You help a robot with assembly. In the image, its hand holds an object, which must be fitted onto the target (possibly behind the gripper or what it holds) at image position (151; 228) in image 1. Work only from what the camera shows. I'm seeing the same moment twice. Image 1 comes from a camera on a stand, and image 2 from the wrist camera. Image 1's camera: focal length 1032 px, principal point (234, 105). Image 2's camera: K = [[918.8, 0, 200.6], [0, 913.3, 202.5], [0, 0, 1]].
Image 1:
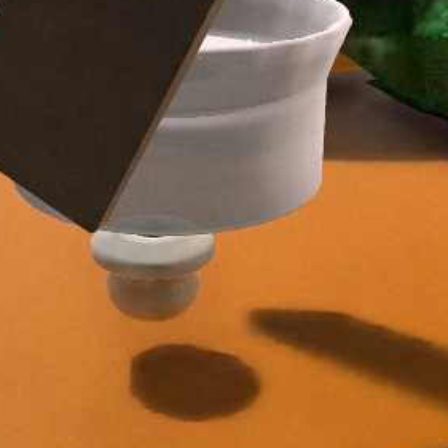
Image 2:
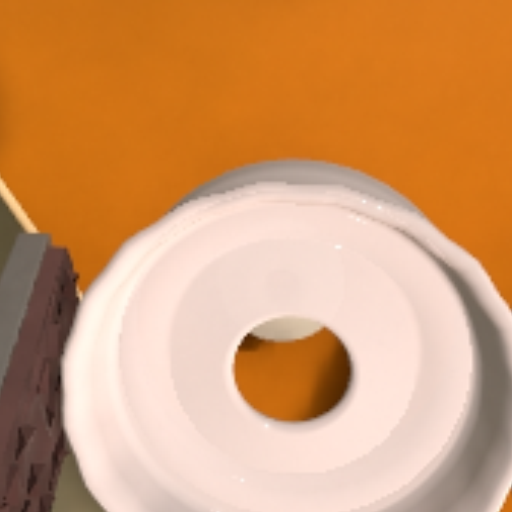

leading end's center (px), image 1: (168, 173)
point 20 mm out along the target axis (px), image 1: (150, 88)
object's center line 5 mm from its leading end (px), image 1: (168, 138)
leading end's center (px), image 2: (293, 321)
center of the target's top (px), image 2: (281, 285)
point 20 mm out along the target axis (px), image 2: (278, 346)
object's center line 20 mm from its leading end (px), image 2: (290, 396)
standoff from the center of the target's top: 7.8 mm
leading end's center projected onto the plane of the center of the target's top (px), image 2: (293, 299)
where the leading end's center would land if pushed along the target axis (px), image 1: (168, 226)
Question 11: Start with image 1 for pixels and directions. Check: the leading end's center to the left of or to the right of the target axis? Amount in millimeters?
right, 2.4 mm
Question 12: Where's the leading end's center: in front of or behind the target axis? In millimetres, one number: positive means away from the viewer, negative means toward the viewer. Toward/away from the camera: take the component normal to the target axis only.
0.8
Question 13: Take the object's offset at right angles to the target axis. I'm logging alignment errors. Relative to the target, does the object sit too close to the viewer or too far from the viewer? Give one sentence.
It sits too far from the viewer.
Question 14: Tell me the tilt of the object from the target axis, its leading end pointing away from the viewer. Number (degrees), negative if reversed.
1
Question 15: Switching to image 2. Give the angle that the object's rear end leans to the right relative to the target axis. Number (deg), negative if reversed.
-1
